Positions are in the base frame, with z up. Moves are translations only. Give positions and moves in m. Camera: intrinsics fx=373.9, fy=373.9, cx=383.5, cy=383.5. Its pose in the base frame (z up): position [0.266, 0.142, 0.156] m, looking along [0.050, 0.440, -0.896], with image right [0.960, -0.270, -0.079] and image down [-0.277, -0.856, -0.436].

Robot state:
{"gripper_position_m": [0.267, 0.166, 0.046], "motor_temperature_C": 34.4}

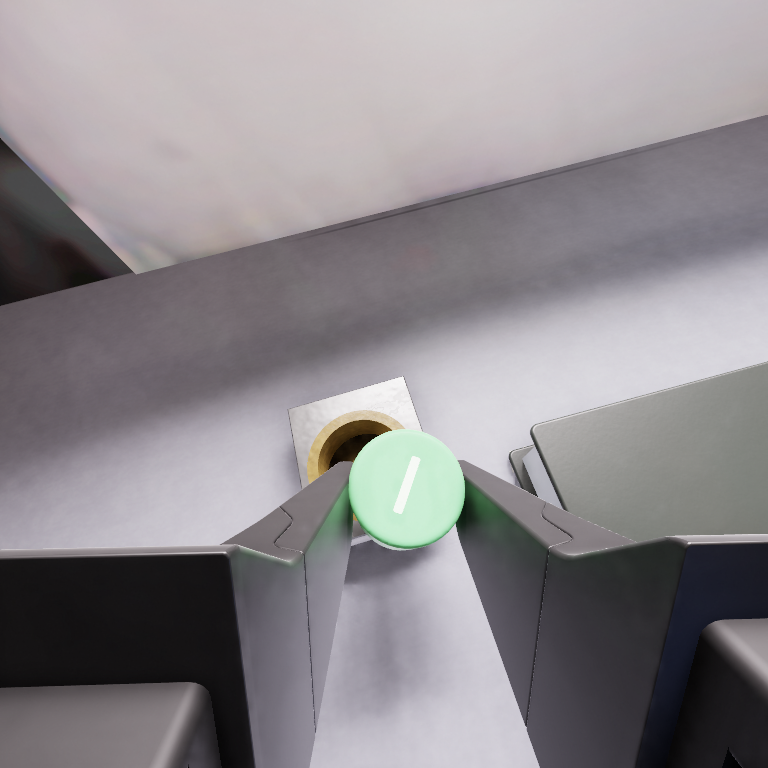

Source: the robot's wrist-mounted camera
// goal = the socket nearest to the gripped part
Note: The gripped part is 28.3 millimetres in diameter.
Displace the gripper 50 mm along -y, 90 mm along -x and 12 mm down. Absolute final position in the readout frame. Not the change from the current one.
[0.177, 0.116, 0.034]
